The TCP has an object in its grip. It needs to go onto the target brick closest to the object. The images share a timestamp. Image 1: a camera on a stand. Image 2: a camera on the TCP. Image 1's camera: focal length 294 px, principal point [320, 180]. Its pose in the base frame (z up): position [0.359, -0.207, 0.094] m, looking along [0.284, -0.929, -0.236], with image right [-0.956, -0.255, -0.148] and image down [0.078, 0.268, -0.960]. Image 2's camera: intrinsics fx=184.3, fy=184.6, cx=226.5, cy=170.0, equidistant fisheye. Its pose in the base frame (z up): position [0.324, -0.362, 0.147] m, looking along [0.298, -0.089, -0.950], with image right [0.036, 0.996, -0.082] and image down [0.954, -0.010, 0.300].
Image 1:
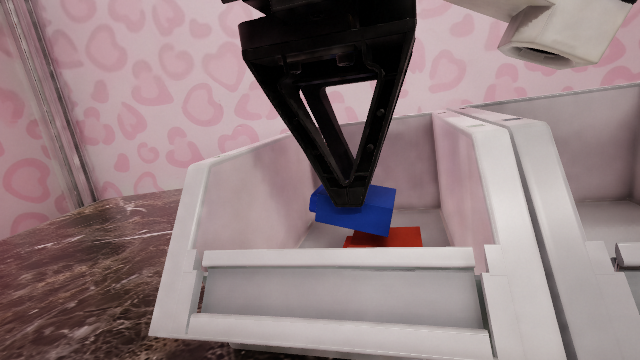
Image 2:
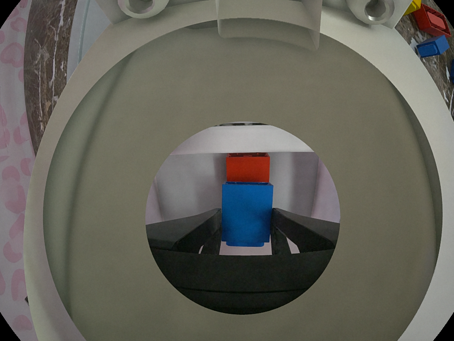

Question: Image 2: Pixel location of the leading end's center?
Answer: [246, 208]
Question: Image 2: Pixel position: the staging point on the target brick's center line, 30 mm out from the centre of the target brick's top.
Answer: [249, 200]
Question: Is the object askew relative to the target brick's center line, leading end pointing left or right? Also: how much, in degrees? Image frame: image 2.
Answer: 1.1° left
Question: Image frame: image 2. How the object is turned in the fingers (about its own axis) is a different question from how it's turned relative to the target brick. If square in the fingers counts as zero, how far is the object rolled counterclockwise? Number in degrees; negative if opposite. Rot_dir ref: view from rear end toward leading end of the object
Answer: -1.9
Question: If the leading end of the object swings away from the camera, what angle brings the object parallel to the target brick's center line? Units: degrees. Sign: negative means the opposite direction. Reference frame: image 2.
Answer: -14.5
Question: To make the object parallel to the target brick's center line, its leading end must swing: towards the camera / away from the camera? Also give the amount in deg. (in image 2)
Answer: 14.5° towards
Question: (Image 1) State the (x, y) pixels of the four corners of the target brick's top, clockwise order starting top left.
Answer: [354, 228], [420, 226], [424, 253], [345, 254]
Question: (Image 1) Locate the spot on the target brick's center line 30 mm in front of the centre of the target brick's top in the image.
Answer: [379, 187]
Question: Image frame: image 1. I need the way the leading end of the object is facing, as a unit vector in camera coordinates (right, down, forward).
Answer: [-0.09, 0.95, 0.31]
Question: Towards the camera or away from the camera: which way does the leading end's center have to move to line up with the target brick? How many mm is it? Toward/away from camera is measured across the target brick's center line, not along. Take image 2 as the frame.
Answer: 15.0 mm towards
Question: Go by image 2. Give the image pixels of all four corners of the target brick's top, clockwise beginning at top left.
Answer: [225, 157], [270, 156], [268, 205], [227, 205]
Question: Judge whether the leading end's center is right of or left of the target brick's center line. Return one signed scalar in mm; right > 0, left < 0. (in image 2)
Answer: -2.3
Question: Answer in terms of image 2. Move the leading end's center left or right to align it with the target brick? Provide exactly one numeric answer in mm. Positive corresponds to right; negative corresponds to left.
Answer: 2.3
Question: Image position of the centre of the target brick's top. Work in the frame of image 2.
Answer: [248, 182]
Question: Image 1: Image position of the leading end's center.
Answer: [355, 217]
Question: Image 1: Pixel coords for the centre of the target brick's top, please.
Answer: [385, 239]
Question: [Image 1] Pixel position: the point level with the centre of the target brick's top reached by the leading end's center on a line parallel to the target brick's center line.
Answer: [358, 238]
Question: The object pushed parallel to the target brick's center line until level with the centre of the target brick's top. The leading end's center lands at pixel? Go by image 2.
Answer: [246, 200]
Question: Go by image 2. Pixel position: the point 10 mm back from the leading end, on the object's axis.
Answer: [246, 212]
